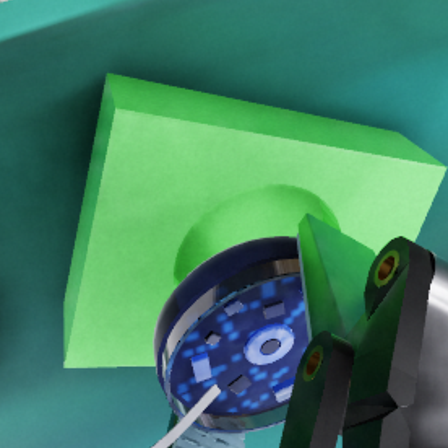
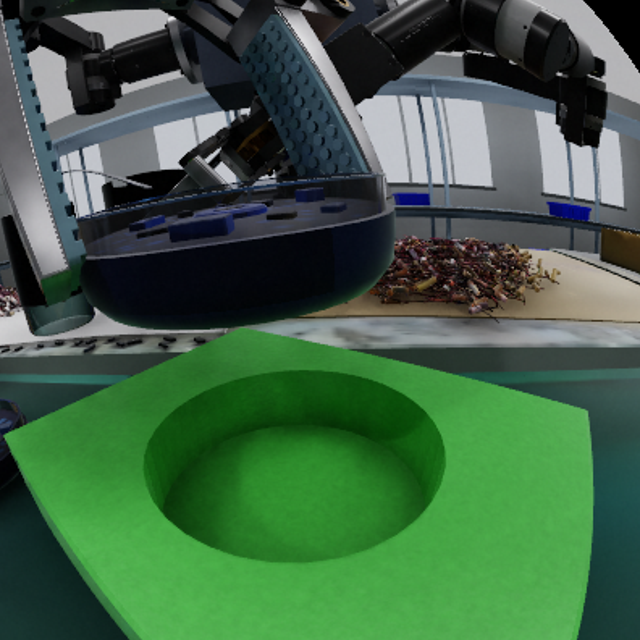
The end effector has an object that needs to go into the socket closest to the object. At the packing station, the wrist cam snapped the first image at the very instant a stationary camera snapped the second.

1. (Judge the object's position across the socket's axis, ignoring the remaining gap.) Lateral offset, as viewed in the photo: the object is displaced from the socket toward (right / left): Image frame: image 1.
Left
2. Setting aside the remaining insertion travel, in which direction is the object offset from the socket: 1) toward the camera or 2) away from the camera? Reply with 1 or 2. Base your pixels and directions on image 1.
1
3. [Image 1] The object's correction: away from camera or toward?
Away from the camera.
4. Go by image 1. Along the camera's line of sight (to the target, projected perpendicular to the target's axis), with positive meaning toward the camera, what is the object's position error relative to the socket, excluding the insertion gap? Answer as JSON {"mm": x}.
{"mm": 11.6}
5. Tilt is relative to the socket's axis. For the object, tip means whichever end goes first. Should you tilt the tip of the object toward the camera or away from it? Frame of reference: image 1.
away
